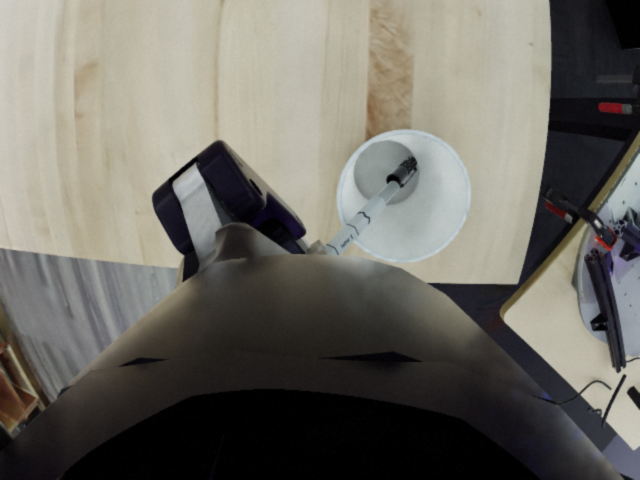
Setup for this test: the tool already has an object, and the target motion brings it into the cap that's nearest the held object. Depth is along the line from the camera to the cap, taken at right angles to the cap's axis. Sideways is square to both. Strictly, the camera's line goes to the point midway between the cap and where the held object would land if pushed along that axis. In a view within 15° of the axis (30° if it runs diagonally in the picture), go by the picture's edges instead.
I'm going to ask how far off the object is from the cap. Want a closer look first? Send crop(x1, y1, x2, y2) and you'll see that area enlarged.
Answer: crop(340, 140, 440, 240)
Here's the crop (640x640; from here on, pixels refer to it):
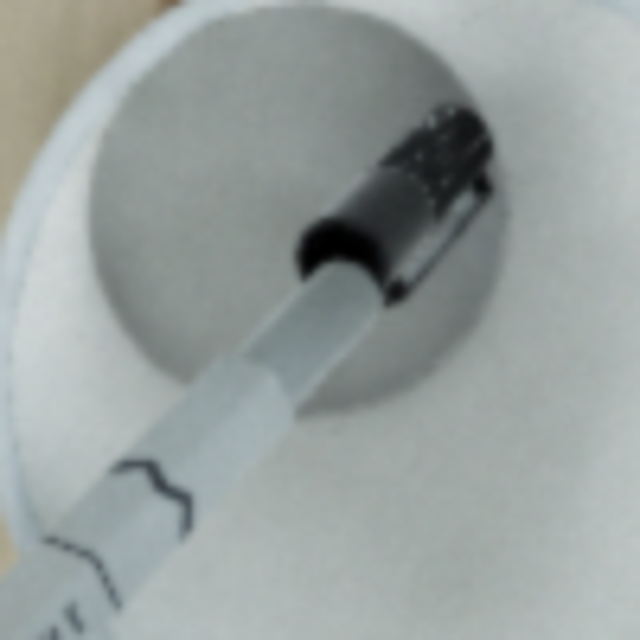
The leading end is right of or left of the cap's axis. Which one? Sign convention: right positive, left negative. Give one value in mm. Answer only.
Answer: 2.9
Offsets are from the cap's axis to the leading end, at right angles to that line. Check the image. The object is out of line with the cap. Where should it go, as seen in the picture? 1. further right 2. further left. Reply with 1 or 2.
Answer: 2
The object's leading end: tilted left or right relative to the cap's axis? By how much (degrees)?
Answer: right, 1°
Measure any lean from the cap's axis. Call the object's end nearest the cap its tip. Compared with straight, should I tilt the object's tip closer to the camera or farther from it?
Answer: Farther from the camera.
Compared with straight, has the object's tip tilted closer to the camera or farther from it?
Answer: Closer to the camera.
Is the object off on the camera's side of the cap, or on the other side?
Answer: the camera's side
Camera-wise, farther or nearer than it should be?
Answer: Nearer
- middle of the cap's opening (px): x=341, y=265
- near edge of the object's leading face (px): x=367, y=272
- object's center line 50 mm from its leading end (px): x=142, y=509
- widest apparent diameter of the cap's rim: 84 px
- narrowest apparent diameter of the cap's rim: 70 px
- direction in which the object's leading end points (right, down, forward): [0.57, -0.55, 0.61]
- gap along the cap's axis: 9.6 mm
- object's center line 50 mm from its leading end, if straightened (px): x=167, y=494
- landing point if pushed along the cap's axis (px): x=374, y=264
